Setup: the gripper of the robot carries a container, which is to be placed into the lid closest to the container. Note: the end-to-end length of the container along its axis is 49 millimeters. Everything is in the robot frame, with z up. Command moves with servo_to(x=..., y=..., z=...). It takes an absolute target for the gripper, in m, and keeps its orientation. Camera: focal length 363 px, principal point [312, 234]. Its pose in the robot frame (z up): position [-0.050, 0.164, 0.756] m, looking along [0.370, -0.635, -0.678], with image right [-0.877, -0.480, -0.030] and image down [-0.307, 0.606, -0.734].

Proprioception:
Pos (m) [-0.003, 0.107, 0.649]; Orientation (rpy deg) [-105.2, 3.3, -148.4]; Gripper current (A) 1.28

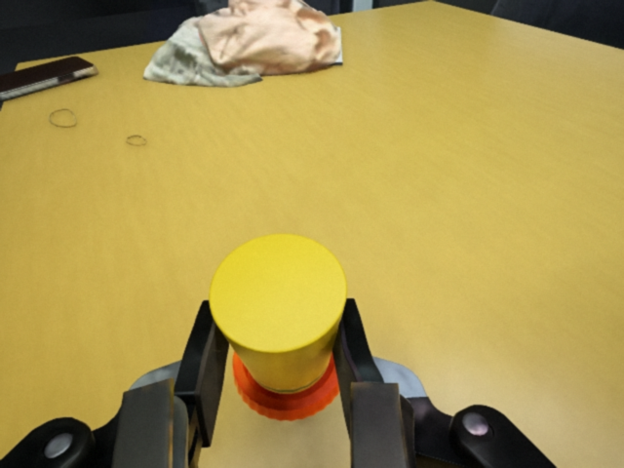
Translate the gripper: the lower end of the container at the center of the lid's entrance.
servo_to(x=-0.002, y=0.105, z=0.642)
